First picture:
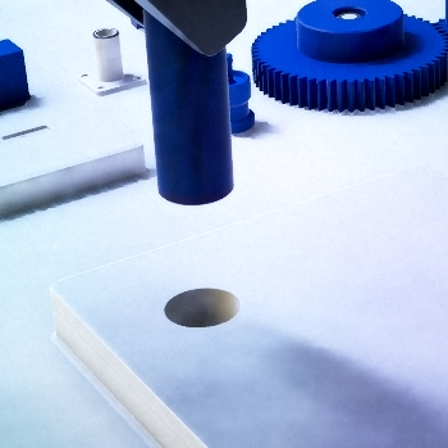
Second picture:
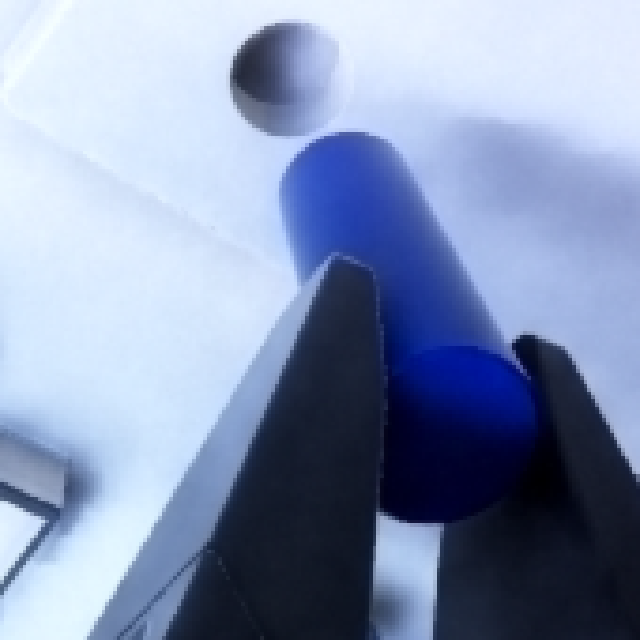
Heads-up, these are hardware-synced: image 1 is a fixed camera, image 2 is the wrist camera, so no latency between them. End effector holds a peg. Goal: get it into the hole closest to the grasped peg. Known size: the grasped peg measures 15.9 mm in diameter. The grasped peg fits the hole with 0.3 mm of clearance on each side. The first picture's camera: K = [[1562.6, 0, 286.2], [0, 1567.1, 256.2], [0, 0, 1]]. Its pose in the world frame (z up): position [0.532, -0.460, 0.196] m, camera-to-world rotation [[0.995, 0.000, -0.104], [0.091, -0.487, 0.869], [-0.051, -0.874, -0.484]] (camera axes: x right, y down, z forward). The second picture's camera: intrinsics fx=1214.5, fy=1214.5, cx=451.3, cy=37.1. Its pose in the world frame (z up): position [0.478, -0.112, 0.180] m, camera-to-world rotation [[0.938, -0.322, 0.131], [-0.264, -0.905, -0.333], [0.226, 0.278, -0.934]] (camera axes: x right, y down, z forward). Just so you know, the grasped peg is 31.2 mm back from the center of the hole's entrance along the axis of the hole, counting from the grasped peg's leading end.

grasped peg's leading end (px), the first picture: (196, 189)
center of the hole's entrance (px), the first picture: (202, 307)
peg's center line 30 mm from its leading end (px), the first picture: (186, 54)
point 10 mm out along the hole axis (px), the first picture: (199, 267)
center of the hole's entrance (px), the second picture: (292, 79)
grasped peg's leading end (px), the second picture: (346, 194)
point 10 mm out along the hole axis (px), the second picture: (300, 103)
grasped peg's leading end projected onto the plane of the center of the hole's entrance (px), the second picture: (313, 105)
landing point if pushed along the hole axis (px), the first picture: (207, 317)

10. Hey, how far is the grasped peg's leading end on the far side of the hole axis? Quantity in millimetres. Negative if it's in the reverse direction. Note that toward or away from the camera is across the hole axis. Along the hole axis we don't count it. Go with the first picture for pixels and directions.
-5

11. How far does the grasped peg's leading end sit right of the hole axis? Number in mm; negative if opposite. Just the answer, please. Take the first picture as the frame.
1

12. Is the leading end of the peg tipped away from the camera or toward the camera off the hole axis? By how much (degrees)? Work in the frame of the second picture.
0 deg

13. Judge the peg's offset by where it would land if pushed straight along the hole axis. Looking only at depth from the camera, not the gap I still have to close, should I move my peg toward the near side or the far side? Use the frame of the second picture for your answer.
Toward the near side.

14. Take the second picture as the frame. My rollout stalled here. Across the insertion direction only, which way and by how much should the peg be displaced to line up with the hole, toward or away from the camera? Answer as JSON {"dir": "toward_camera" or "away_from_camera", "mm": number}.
{"dir": "toward_camera", "mm": 5}
